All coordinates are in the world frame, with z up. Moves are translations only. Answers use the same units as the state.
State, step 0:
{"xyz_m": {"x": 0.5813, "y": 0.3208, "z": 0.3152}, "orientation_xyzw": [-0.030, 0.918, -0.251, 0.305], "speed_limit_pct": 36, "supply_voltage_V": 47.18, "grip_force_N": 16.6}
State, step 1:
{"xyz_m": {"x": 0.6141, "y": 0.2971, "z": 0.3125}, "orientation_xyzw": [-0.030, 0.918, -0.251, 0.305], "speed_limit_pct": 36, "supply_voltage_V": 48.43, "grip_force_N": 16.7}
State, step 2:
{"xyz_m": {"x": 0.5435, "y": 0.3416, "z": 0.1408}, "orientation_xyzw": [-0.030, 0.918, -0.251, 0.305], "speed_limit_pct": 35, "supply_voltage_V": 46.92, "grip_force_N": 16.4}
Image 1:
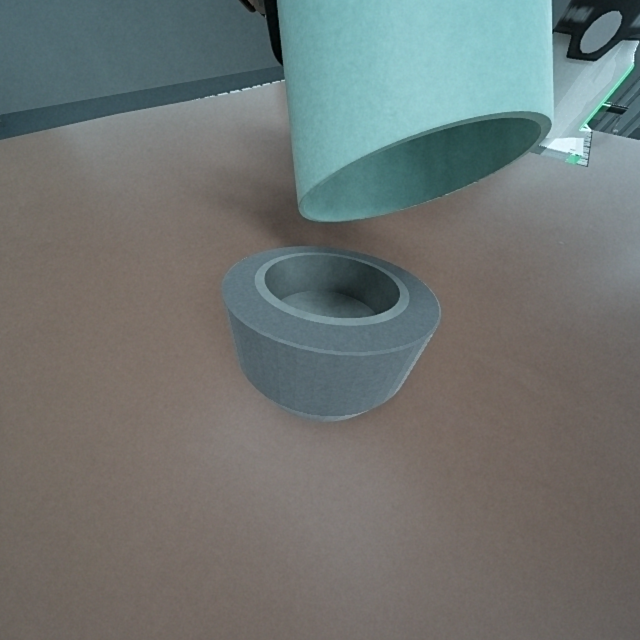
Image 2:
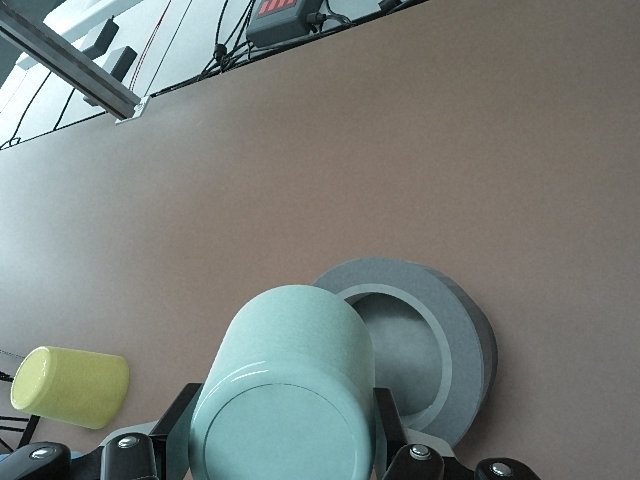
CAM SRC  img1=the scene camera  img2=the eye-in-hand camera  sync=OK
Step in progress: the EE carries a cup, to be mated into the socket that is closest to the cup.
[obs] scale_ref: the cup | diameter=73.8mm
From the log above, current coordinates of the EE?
{"x": 0.5435, "y": 0.3416, "z": 0.1408}

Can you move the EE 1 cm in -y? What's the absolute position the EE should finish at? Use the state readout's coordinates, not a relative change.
{"x": 0.5435, "y": 0.3316, "z": 0.1408}
